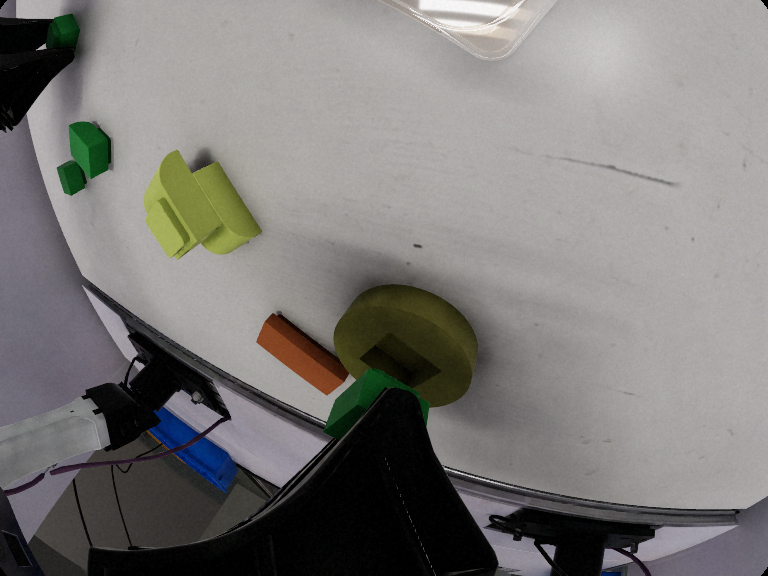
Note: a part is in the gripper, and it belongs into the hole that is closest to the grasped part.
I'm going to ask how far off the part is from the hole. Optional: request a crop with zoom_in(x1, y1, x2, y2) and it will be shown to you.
zoom_in(260, 260, 450, 450)
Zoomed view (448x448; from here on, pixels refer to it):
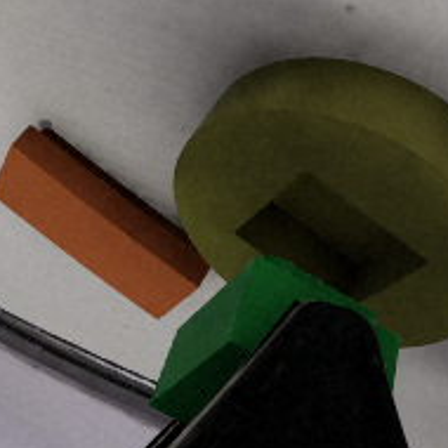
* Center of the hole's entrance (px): (326, 247)
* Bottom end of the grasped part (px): (289, 314)
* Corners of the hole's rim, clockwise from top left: (233, 232), (306, 169), (429, 262), (343, 312)
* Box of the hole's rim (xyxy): [233, 169, 429, 312]
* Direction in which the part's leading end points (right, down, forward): [0.19, -0.54, 0.82]
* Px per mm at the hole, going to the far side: 2.7
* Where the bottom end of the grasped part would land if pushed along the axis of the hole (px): (328, 234)
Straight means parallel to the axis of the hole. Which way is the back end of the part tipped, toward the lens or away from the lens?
Toward the lens
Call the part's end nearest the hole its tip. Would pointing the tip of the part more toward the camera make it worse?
No
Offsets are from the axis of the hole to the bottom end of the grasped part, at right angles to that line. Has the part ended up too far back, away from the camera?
No
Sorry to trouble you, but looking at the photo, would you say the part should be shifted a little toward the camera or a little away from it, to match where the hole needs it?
away
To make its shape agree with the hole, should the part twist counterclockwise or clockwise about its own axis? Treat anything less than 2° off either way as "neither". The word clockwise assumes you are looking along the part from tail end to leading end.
neither
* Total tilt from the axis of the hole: 11°
